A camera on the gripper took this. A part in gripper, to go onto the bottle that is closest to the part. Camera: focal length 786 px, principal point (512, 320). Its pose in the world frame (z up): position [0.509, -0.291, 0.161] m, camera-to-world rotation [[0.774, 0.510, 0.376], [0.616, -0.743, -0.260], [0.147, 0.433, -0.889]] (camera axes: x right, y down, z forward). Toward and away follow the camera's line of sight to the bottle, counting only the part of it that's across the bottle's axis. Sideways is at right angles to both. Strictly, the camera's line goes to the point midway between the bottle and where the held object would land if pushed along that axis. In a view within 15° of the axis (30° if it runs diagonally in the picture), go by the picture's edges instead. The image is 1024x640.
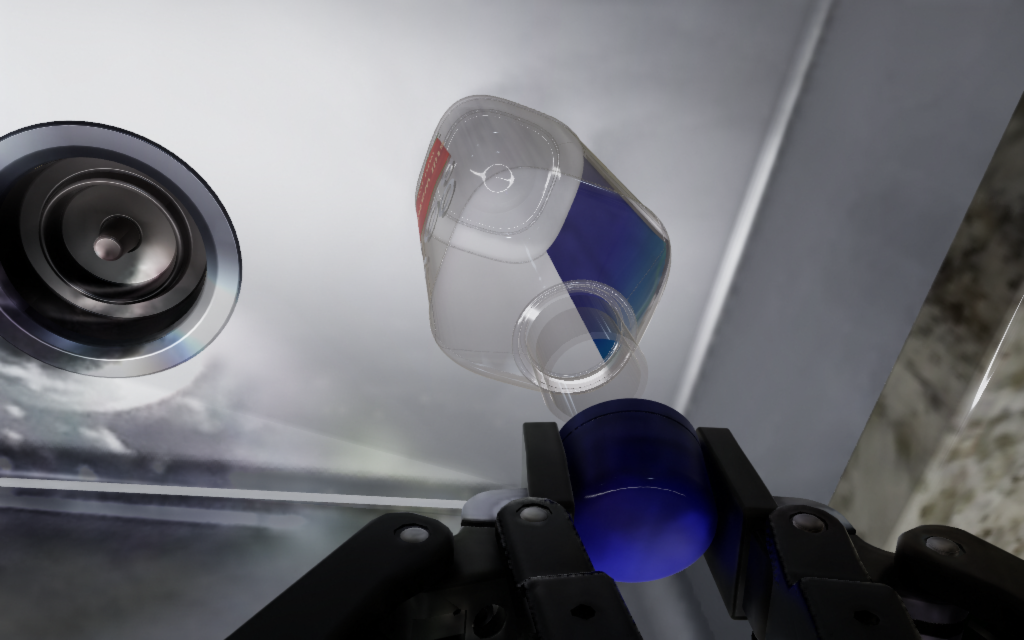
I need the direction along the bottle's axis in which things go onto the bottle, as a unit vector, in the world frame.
[0.00, 0.00, -1.00]
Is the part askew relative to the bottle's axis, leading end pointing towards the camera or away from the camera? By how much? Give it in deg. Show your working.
Leading end at (624, 455)
20 mm back along its center line: (636, 528)
If it were straight, that would be at (653, 517)
The difference has a component of 4.7 px away from the camera
At about 4.0 px/mm, that's 4.7 / 4.0 = 1.2 mm
Its tail end leans asin(1.2 / 20) = 3° that way, so its leading end points towards the camera
Answer: 3° towards
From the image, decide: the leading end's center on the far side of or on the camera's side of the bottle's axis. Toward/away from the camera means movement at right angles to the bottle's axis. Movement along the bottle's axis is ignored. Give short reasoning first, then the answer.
Leading end at (624, 455), bottle at (595, 380)
Gap along the axis ≈ 20.5 mm
Pushed straight on, it lands at (600, 403)
Its miss has a component of 22.8 px away from the camera
Scale that way ≈ 3.6 px/mm
Offset = 22.8 / 3.6 = 6.3 mm
Answer: Far side
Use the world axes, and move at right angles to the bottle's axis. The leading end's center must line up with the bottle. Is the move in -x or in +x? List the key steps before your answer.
Move right ≈ 1.1 mm, along [0.46, 0.89, 0.00]
Move away from the camera ≈ -6.4 mm, along [0.89, -0.46, 0.00]
x: 1.1 × 0.46 + -6.4 × 0.89 = -5.2 mm
Answer: -x
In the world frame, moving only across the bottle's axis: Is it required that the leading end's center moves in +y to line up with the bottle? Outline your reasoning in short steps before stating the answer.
Move right ≈ 1.1 mm, along [0.46, 0.89, 0.00]
Move away from the camera ≈ -6.4 mm, along [0.89, -0.46, 0.00]
y: 1.1 × 0.89 + -6.4 × -0.46 = 3.9 mm
Answer: Yes
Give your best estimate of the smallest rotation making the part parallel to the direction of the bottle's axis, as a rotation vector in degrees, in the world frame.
[-11, 2, 0]
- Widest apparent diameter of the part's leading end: 150 px
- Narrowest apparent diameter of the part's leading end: 109 px
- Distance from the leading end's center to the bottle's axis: 6.4 mm
